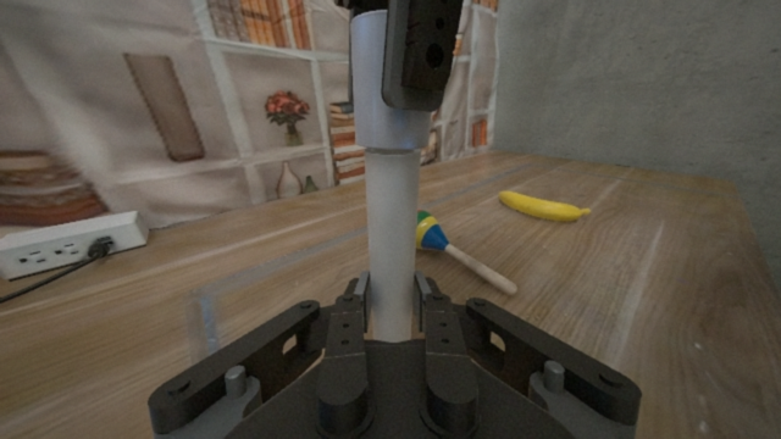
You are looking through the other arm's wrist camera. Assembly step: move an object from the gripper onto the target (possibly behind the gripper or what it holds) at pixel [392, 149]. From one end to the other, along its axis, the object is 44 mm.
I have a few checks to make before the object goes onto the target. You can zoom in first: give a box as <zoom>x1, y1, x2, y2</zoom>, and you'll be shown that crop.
<zoom>320, 80, 450, 210</zoom>
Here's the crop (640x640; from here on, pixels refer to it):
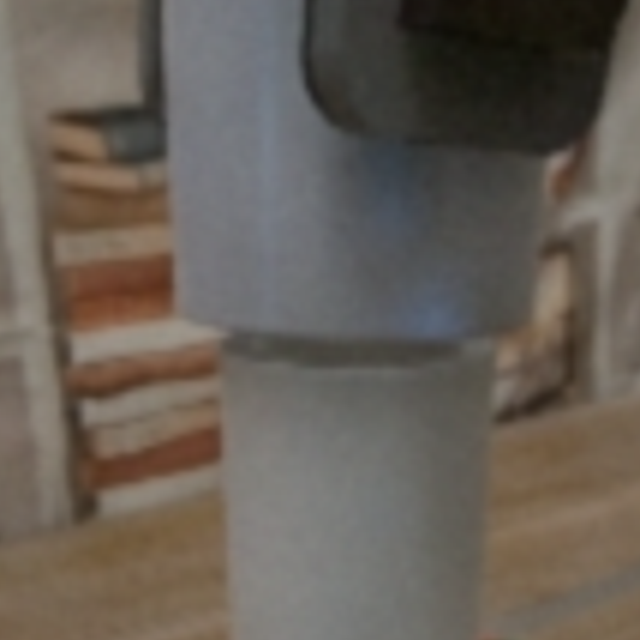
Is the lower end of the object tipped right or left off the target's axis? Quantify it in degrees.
Left, 2°
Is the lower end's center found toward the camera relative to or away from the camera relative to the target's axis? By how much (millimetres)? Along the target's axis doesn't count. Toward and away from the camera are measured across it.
Can't tell exactly from this view: somewhere between 8.0 mm toward and 6.0 mm away. I'd look again from closer, or from another side.
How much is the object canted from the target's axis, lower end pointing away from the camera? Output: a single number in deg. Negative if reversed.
-1
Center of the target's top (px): [356, 339]
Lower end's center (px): [354, 314]
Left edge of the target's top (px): [216, 340]
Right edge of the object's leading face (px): [531, 318]
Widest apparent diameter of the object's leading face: 358 px
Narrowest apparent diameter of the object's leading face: 52 px
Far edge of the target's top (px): [356, 317]
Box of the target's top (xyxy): [216, 318, 495, 366]
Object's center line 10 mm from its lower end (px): [357, 199]
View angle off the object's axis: 82°
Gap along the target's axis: 2.3 mm
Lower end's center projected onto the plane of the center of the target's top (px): [354, 339]
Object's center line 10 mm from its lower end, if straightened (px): [354, 199]
